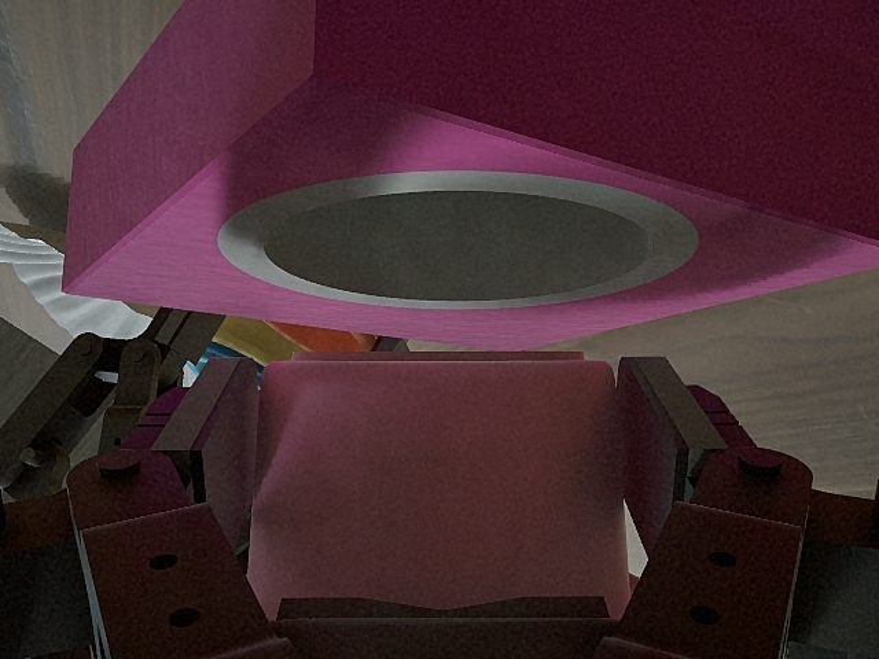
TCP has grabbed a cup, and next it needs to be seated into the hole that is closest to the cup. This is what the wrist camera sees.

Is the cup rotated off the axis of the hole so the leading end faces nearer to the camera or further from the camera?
Nearer
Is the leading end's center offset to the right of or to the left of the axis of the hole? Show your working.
Leading end at [438, 351], hole at [457, 256]
Gap along the axis ≈ 14.9 mm
Pushed straight in, it lands at [438, 265]
Its miss has a component of 18.6 px to the left
Scale that way ≈ 5.96 px/mm
Offset = 18.6 / 5.96 = 3.1 mm
Answer: Left
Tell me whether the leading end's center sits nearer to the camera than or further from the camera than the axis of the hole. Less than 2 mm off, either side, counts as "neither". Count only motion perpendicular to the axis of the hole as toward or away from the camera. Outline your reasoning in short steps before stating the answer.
Leading end at [438, 351], hole at [457, 256]
Gap along the axis ≈ 14.9 mm
Pushed straight in, it lands at [438, 265]
Its miss has a component of 8.9 px further from the camera
Scale that way ≈ 1.64 px/mm
Offset = 8.9 / 1.64 = 5.4 mm
Answer: Further
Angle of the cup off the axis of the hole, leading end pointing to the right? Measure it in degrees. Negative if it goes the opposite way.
0
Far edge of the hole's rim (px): [455, 301]
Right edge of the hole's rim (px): [648, 257]
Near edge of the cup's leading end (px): [436, 351]
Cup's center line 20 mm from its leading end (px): [438, 471]
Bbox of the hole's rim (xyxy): [263, 191, 652, 300]
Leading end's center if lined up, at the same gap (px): [457, 345]
